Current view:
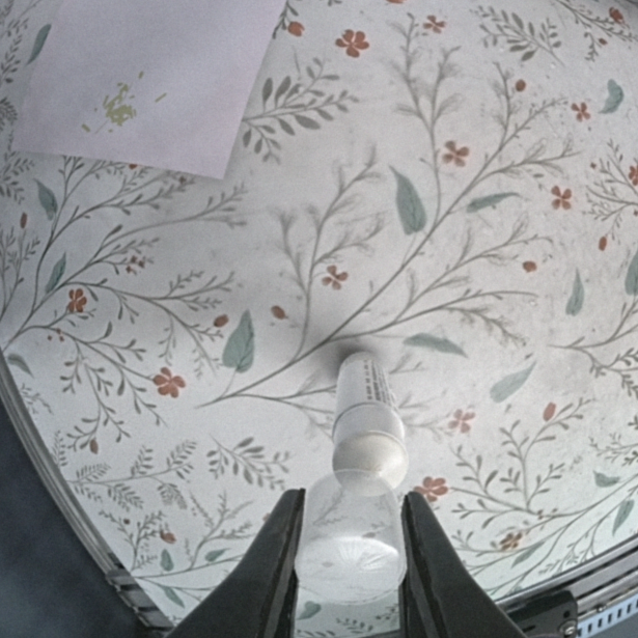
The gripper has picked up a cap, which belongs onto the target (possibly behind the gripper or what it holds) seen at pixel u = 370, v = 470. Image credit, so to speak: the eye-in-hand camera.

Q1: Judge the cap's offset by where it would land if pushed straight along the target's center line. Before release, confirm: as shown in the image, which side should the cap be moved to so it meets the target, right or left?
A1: Right
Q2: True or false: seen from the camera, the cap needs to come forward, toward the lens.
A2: True
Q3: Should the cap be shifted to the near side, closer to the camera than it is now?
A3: Yes
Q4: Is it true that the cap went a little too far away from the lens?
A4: Yes
